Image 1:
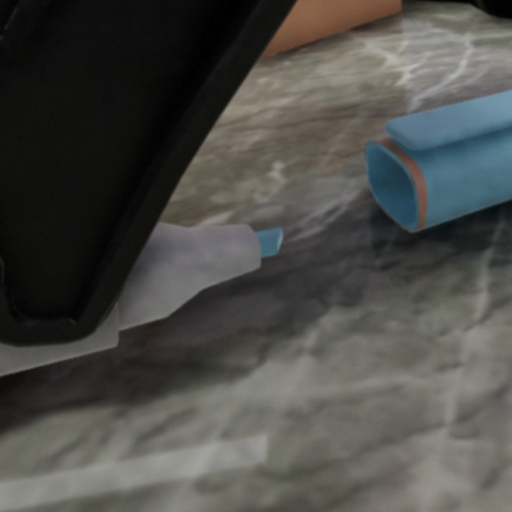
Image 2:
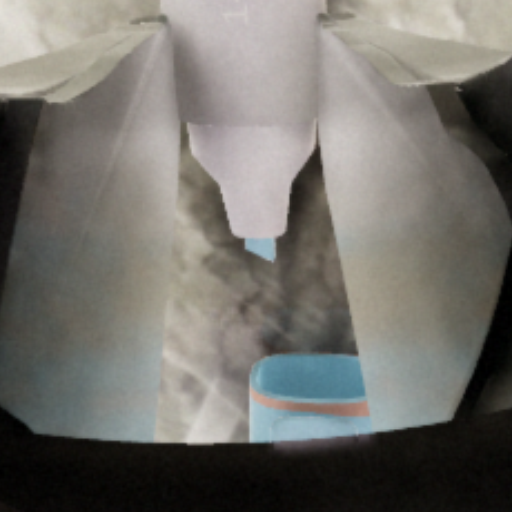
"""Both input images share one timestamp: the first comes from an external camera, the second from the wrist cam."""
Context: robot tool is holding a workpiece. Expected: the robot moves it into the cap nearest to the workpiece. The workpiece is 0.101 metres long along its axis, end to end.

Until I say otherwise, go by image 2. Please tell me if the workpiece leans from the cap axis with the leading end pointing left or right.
right
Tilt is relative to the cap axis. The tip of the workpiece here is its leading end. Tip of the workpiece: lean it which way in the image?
Left
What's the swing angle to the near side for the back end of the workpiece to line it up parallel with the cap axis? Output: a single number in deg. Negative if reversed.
-8
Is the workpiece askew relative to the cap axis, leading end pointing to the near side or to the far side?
far side
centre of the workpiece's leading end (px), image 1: [285, 236]
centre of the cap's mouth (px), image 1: [390, 185]
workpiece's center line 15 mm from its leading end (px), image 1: [193, 255]
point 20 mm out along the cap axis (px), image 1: [291, 214]
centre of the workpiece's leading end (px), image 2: [266, 258]
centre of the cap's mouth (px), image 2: [318, 377]
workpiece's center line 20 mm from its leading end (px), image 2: [259, 151]
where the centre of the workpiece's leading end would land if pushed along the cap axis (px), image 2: [265, 378]
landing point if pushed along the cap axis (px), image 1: [411, 197]
